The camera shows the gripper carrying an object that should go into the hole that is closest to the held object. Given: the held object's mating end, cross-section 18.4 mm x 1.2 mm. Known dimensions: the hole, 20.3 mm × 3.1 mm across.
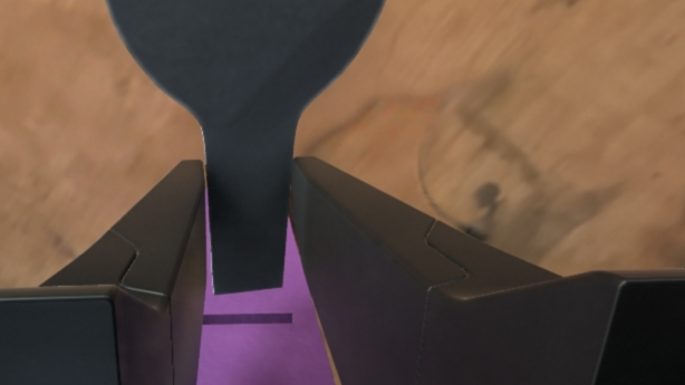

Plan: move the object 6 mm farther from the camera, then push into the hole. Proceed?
Not yet. Roll the object 8.0° clockwise, as seen from its back end. Then make that move, and push it straight in.
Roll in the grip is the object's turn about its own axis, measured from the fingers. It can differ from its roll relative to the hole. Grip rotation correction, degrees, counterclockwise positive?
-6.7°
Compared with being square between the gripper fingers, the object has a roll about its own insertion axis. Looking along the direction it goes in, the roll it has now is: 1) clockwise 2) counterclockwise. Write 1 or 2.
2
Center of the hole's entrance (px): (245,318)
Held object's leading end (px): (247,289)
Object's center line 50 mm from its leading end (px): (250,43)
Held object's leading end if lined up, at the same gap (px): (245,270)
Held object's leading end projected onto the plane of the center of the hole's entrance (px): (247,339)
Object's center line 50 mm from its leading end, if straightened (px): (248,43)
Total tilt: 0.5°
